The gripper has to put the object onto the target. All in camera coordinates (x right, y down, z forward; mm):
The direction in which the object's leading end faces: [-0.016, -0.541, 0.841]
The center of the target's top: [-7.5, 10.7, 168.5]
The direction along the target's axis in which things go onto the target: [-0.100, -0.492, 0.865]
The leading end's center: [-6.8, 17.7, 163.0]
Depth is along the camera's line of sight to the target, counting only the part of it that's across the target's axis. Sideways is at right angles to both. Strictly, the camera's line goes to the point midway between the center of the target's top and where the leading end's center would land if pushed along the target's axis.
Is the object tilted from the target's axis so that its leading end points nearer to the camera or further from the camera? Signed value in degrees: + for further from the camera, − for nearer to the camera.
-3

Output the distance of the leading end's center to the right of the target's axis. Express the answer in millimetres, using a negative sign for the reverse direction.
-0.4

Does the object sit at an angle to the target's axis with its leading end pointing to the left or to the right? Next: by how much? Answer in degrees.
5° right
